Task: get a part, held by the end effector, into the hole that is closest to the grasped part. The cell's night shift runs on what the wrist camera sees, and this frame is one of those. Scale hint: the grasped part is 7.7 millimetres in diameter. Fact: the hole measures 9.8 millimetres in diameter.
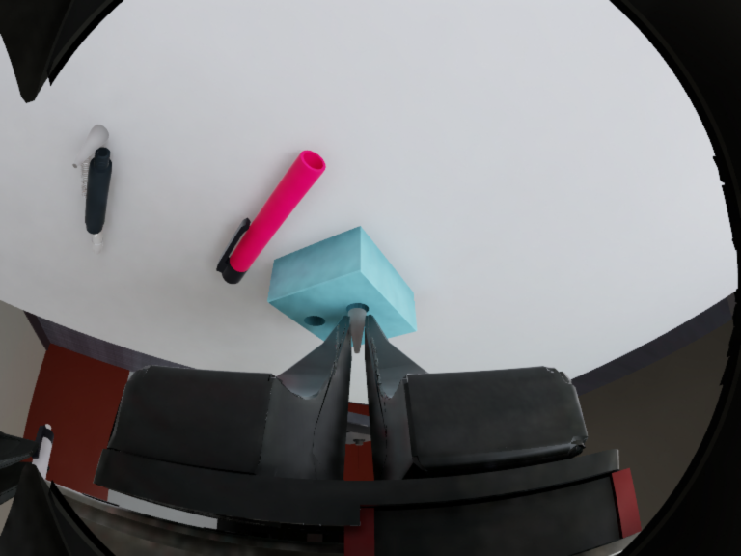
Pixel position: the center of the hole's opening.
(357, 308)
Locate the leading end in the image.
(357, 312)
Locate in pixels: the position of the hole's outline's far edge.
(357, 314)
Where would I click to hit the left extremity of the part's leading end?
(348, 312)
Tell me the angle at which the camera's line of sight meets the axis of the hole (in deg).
60 degrees
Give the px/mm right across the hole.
2.3
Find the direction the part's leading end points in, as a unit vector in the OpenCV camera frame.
[-0.02, -0.79, 0.62]
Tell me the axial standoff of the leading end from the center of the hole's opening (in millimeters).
1.9 mm
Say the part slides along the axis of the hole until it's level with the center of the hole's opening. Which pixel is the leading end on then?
(357, 309)
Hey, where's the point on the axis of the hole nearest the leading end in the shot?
(357, 312)
